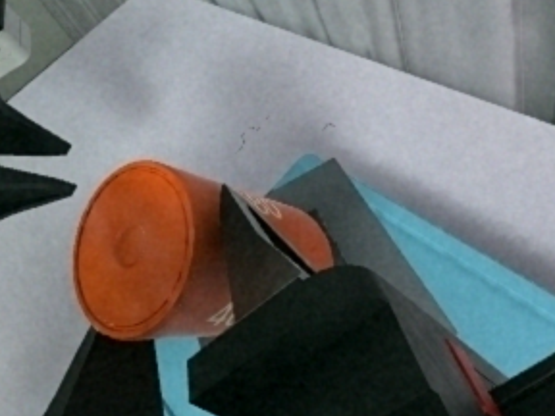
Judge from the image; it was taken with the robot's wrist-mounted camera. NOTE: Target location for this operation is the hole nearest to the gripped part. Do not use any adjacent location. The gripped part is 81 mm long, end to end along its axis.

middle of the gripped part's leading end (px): [278, 265]
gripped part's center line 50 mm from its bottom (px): [199, 254]
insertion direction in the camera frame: [0.38, 0.65, 0.65]
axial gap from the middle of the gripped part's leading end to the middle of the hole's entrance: 17 mm
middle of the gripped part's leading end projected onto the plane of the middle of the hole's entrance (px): [291, 283]
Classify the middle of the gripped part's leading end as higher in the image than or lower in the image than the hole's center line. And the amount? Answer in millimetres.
0 mm
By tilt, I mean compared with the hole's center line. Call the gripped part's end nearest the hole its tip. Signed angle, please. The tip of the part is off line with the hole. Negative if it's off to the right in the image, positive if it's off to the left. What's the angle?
-15°
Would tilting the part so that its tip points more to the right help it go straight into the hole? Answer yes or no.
no
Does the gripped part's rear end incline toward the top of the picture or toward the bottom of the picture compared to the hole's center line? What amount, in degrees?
down, 17 degrees
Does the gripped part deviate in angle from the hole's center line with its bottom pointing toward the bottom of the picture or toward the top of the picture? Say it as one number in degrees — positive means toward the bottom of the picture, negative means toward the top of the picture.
-17
